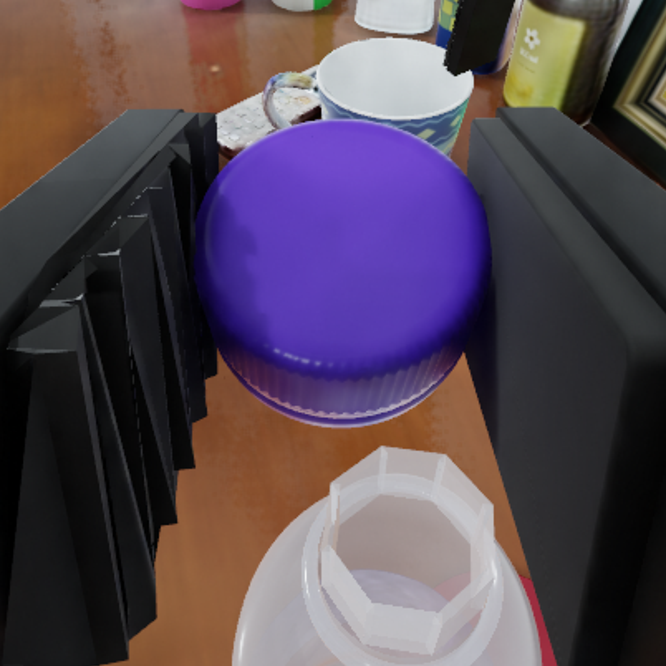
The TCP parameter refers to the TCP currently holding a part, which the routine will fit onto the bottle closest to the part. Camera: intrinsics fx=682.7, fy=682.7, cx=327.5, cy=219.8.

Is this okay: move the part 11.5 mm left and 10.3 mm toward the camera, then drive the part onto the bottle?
Not yet. That move goes the wrong way. Swing the part's upper end 14 deg away from the camera, pivoting on its bottom. Shift the part 11.5 mm right and 10.3 mm toward the camera. Then push it straight on.
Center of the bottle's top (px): (409, 526)
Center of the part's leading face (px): (340, 302)
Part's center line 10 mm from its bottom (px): (341, 259)
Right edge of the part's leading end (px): (467, 317)
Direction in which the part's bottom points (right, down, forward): [0.00, 0.55, 0.84]
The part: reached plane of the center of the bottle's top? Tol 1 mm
No
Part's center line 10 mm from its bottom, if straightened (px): (341, 241)
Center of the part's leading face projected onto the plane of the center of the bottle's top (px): (336, 447)
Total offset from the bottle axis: 15.4 mm
